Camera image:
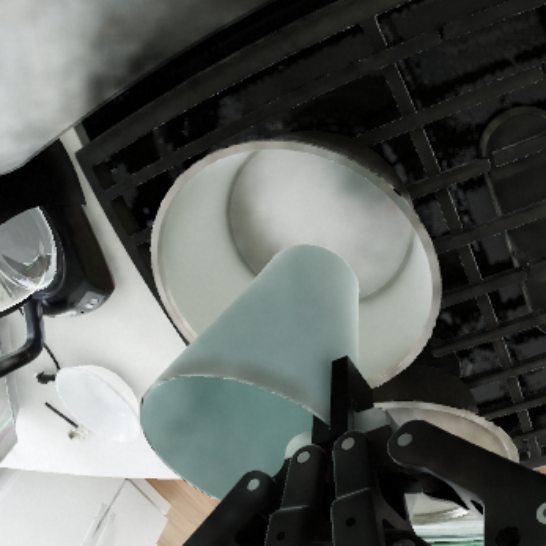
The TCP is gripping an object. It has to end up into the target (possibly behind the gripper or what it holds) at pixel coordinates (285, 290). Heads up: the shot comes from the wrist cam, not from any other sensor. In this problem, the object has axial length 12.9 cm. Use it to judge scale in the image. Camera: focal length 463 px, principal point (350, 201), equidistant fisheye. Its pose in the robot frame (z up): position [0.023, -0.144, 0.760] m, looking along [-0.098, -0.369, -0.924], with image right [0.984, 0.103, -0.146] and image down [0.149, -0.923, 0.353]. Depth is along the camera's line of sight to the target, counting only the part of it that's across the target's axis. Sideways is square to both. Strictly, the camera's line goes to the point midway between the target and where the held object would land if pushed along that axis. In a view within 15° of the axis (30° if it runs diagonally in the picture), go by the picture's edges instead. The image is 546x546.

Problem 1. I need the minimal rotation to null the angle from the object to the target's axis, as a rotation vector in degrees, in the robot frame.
[-1, 0, 0]
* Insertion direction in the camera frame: [0.15, -0.35, 0.92]
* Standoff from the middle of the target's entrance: 3.3 mm

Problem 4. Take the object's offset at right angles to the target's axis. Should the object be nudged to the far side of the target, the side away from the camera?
Yes

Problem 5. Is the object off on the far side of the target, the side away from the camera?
No

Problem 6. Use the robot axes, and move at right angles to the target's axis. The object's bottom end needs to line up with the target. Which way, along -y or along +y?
-y
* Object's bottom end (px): (312, 284)
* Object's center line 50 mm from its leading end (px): (291, 335)

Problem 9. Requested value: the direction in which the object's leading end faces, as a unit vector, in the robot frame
[-0.01, 0.01, -1.00]
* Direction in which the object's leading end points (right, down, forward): [0.14, -0.37, 0.92]
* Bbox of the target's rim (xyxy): [158, 149, 432, 394]

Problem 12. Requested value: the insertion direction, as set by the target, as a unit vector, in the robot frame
[0.00, 0.00, -1.00]
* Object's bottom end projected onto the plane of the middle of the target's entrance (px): (313, 281)
